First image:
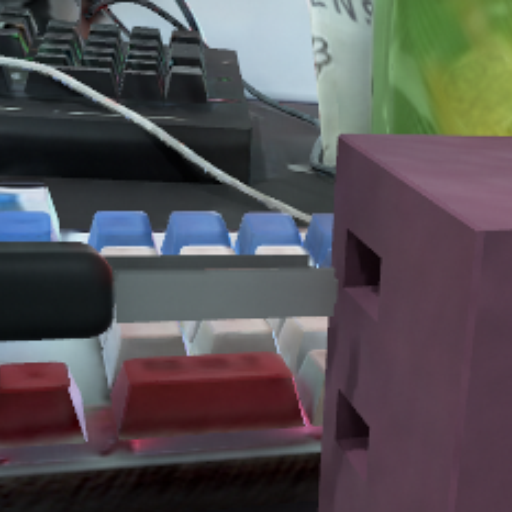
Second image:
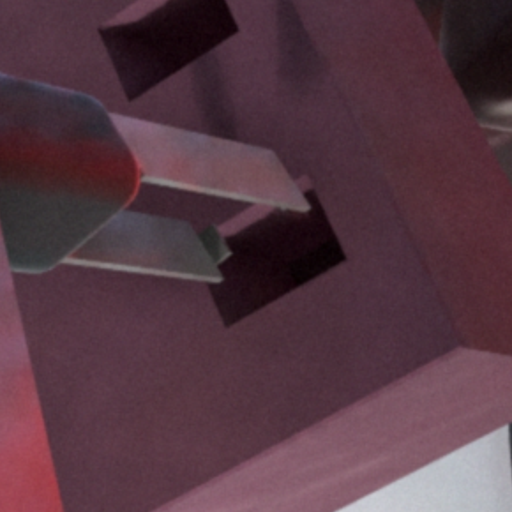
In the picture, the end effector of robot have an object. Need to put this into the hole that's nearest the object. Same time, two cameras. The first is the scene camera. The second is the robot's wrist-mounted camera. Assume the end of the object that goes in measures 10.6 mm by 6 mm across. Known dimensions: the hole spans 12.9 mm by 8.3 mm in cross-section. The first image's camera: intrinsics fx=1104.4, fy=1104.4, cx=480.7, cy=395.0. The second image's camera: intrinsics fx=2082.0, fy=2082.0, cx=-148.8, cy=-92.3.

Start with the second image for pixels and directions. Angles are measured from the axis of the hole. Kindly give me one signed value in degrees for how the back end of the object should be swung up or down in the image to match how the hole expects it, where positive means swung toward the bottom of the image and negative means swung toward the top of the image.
-2°
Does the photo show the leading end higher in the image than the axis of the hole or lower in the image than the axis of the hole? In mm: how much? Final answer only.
higher, 2.5 mm
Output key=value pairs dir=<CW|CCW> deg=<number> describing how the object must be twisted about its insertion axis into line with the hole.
dir=CW deg=8
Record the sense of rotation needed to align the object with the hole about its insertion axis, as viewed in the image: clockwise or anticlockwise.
clockwise
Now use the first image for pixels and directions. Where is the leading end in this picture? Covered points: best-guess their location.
[324, 284]
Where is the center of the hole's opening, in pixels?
[361, 273]
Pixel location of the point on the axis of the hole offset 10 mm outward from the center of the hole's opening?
[285, 276]
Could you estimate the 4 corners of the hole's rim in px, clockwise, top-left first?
[346, 227], [381, 258], [377, 322], [343, 287]
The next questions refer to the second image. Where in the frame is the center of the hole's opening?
[266, 251]
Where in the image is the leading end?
[248, 217]
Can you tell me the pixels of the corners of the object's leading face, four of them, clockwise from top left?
[186, 225], [275, 151], [313, 208], [221, 283]
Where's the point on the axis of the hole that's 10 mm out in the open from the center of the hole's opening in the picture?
[206, 238]
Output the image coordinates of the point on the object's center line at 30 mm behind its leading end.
[49, 181]
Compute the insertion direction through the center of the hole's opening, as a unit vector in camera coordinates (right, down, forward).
[0.64, 0.23, 0.74]
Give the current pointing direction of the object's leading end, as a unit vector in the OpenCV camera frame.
[0.63, 0.20, 0.75]
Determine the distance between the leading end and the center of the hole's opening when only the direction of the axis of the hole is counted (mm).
4.3 mm
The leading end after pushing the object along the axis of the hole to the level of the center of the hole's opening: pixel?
[273, 223]
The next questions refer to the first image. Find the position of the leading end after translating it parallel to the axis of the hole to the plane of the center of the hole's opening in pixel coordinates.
[356, 282]
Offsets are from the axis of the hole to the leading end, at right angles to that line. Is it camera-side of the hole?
No.
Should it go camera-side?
Yes.
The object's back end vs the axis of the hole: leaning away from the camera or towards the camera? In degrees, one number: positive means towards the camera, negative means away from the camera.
1
